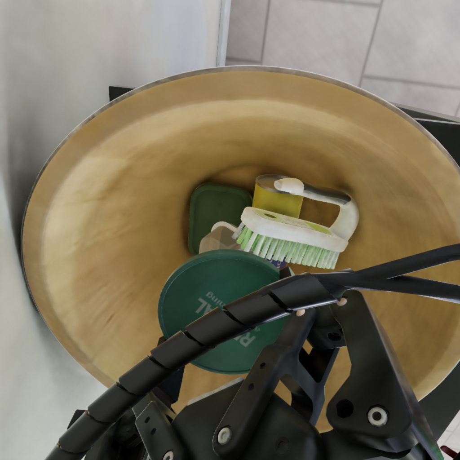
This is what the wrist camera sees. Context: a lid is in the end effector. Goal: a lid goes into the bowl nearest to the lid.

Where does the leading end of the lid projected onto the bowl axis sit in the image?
(233, 335)
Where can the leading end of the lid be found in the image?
(228, 312)
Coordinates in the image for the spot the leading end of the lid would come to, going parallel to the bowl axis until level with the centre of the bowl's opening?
(232, 292)
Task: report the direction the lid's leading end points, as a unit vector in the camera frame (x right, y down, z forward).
[0.08, -0.34, 0.94]
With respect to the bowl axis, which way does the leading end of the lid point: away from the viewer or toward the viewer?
Away
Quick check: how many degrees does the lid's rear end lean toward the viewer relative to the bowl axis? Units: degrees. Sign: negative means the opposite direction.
7
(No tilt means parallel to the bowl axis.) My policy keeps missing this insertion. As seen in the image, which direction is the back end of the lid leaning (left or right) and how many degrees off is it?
Right, 2 degrees
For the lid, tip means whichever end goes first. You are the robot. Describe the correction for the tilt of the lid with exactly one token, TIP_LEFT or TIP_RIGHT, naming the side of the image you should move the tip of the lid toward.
TIP_RIGHT
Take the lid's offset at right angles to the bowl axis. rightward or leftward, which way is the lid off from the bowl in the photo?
leftward
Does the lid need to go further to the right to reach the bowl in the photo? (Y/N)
Y
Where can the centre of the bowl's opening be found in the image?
(236, 314)
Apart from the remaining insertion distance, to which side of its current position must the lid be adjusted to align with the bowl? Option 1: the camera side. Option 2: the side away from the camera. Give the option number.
2
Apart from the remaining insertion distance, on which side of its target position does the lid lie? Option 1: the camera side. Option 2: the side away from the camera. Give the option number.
1
